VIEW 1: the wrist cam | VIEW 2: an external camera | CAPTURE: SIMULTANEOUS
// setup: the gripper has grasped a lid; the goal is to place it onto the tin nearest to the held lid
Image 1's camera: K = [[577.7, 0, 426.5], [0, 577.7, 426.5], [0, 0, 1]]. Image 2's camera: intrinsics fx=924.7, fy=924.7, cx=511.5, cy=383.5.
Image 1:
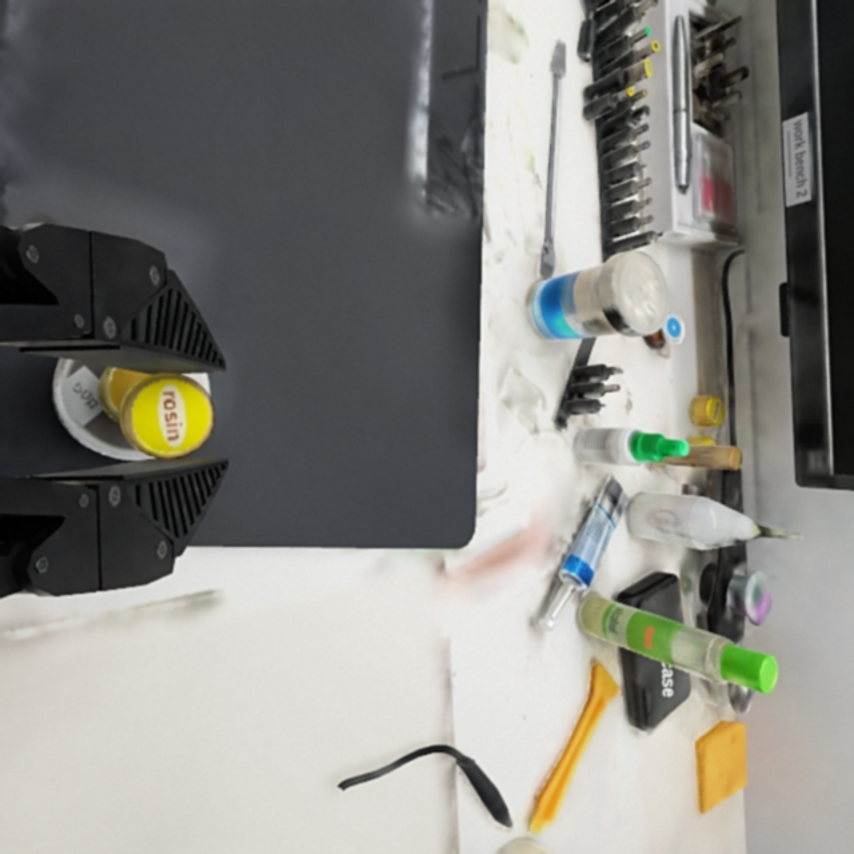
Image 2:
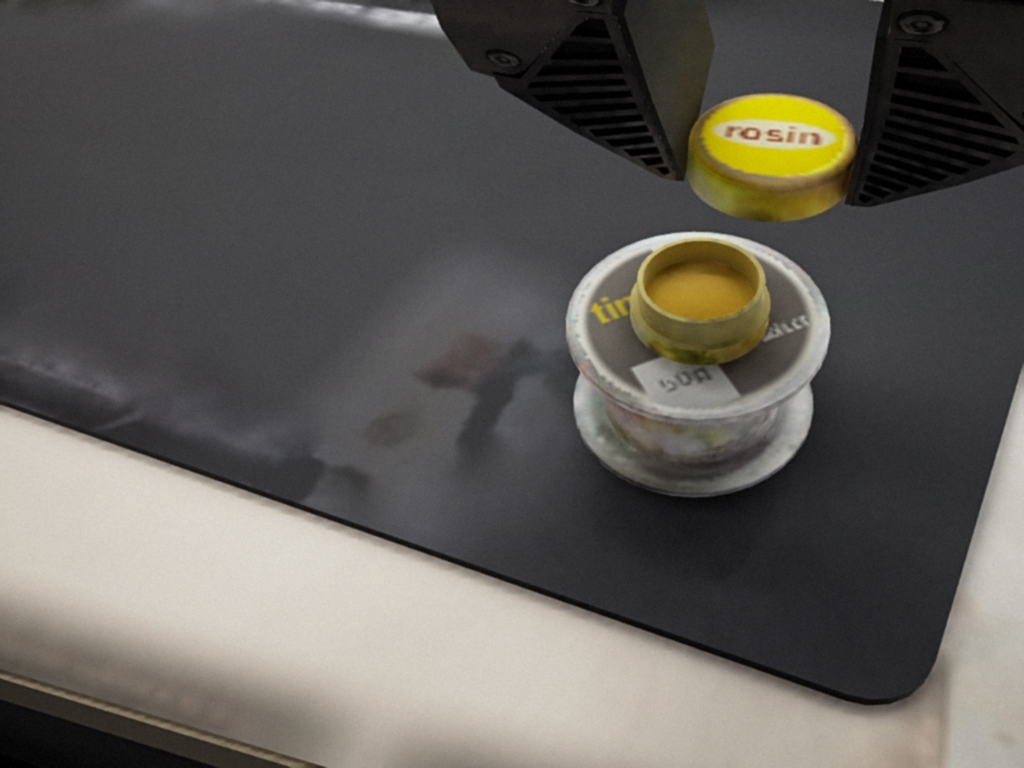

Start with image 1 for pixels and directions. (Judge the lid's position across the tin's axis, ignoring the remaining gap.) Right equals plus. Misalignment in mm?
3 mm
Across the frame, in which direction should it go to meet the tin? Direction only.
left
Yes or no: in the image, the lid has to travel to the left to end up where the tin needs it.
Yes
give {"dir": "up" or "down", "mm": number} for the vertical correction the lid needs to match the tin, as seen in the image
{"dir": "up", "mm": 11}
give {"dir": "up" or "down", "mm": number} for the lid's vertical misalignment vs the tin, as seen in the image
{"dir": "down", "mm": 11}
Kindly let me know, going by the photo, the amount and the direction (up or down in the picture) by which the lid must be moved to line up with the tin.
Up, 11 mm
